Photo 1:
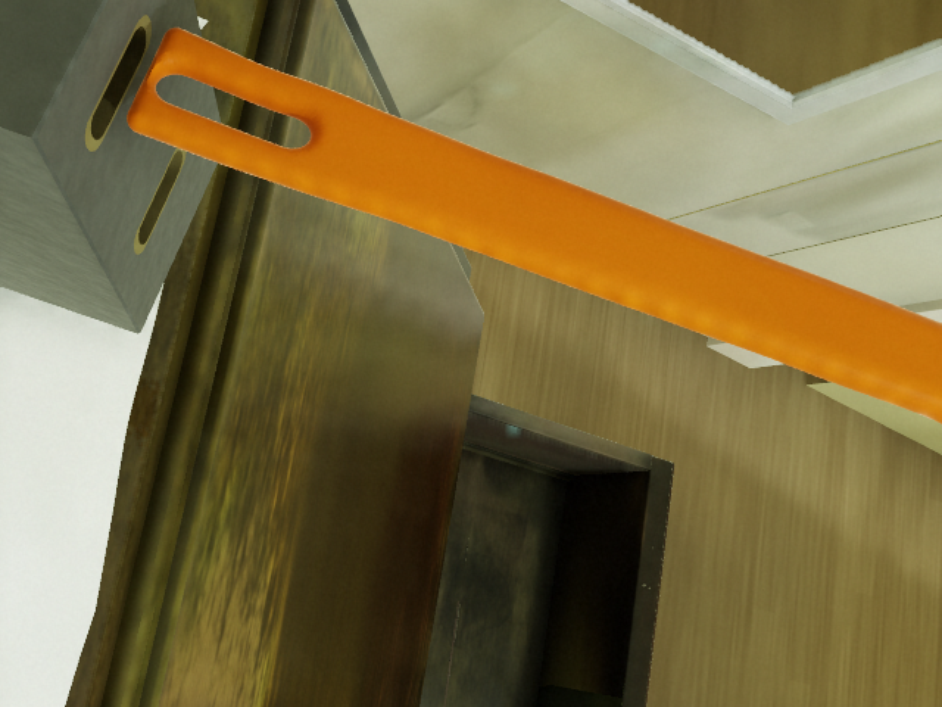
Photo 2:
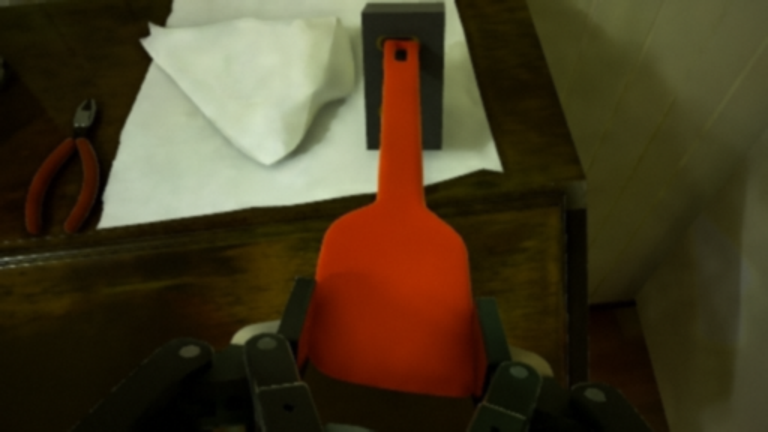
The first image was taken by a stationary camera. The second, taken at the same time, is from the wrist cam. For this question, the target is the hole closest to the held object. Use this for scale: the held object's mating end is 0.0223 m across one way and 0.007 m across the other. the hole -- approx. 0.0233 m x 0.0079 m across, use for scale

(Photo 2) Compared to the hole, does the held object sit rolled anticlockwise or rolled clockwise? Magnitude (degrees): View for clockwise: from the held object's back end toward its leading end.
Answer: 4.1 deg clockwise
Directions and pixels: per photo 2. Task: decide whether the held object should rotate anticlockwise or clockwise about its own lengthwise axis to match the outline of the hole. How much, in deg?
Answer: 4.1 deg anticlockwise
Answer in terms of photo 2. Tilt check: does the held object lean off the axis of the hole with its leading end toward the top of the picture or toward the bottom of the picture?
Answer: Up
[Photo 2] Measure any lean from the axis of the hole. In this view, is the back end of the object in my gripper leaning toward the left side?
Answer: No
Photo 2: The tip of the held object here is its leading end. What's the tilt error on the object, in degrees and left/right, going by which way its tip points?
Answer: 2.7° left
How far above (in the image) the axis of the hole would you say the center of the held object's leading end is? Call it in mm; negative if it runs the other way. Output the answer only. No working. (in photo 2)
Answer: 1
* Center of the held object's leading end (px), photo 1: [144, 75]
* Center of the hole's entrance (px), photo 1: [119, 83]
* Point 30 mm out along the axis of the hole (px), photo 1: [276, 136]
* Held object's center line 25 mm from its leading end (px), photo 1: [277, 126]
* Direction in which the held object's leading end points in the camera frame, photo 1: [-0.93, -0.33, -0.17]
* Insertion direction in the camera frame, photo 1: [-0.95, -0.32, 0.01]
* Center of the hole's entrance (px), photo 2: [397, 43]
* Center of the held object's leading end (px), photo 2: [401, 44]
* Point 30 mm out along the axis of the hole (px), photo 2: [395, 55]
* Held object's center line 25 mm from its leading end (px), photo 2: [401, 61]
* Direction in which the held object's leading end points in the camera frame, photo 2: [0.03, -0.63, 0.77]
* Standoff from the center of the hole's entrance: 4 mm
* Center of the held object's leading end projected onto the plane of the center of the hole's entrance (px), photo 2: [402, 42]
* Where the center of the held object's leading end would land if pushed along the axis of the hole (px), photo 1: [125, 69]
